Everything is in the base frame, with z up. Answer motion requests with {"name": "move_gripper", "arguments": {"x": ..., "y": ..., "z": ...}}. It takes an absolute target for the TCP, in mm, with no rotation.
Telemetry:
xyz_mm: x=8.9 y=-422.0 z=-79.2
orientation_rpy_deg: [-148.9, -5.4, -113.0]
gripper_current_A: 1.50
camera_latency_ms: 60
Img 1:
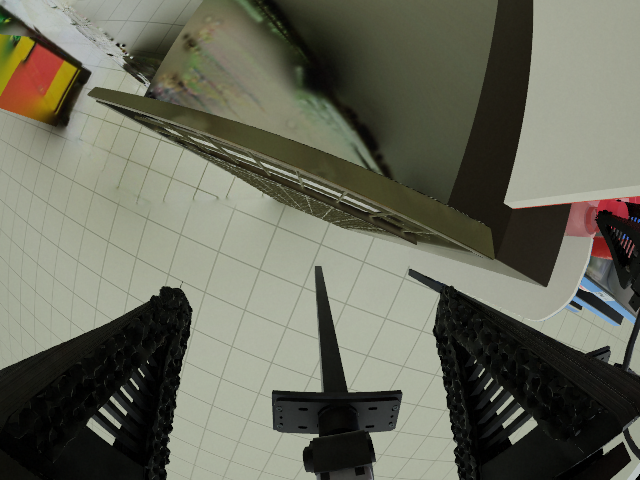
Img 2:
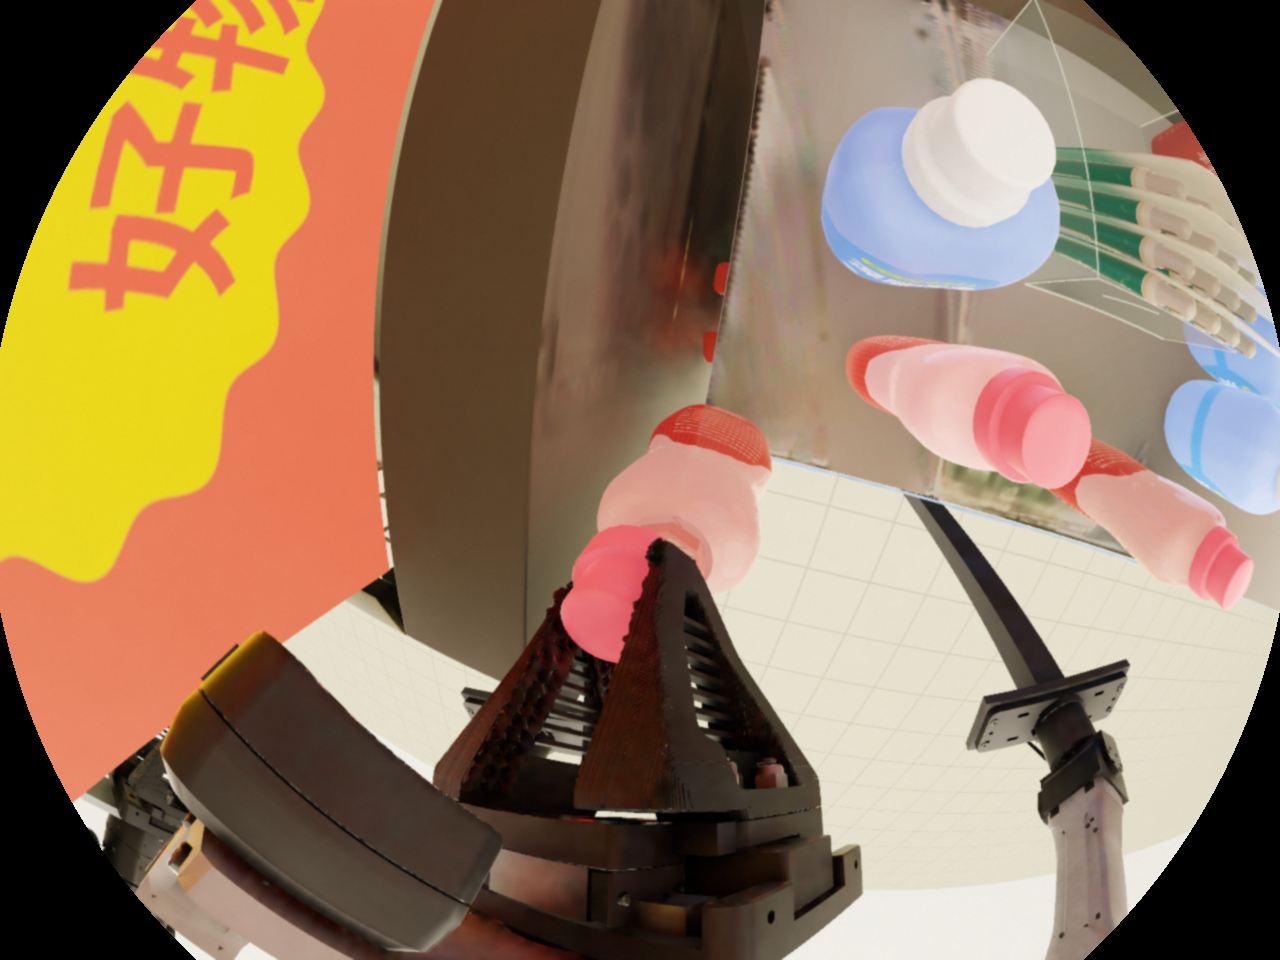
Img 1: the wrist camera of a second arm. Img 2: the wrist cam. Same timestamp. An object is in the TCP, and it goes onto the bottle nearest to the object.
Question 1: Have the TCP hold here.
{"name": "move_gripper", "arguments": {"x": 8.9, "y": -422.0, "z": -79.2}}
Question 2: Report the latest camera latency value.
60 ms
